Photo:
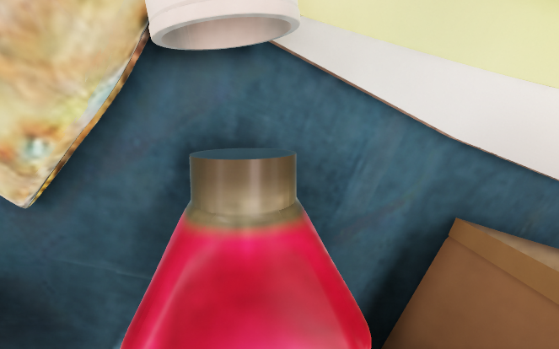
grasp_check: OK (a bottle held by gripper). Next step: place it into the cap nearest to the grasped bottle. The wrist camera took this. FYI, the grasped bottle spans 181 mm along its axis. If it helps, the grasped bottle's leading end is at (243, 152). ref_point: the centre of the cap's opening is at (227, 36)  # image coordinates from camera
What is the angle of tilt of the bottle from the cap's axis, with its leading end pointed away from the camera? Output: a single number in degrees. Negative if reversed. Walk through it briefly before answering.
Leading end at (243, 152)
50 mm back along its center line: (245, 293)
If it were straight, that would be at (259, 274)
The difference has a component of 19.3 px closer to the camera
At about 2.22 px/mm, that's 19.3 / 2.22 = 8.7 mm
Its tail end leans asin(8.7 / 50) = 10° that way, so its leading end points farther from the camera
So: 10
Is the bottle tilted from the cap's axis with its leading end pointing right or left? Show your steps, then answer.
Leading end at (243, 152)
50 mm back along its center line: (245, 293)
If it were straight, that would be at (259, 274)
The difference has a component of 15.3 px left
At about 2.69 px/mm, that's 15.3 / 2.69 = 5.7 mm
Its tail end leans asin(5.7 / 50) = 7° that way, so its leading end points right
So: right
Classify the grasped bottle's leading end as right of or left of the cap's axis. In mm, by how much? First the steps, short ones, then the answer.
Leading end at (243, 152), cap at (227, 36)
Gap along the axis ≈ 35.9 mm
Pushed straight in, it lands at (227, 36)
Its miss has a component of 0.1 px left
Scale that way ≈ 3.4 px/mm
Offset = 0.1 / 3.4 = 0.0 mm
So: 0.0 mm
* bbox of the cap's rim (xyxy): [161, 16, 292, 49]
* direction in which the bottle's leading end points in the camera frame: [-0.01, -1.00, -0.08]
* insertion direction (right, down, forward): [-0.12, -0.96, -0.26]
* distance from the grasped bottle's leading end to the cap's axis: 0.3 mm
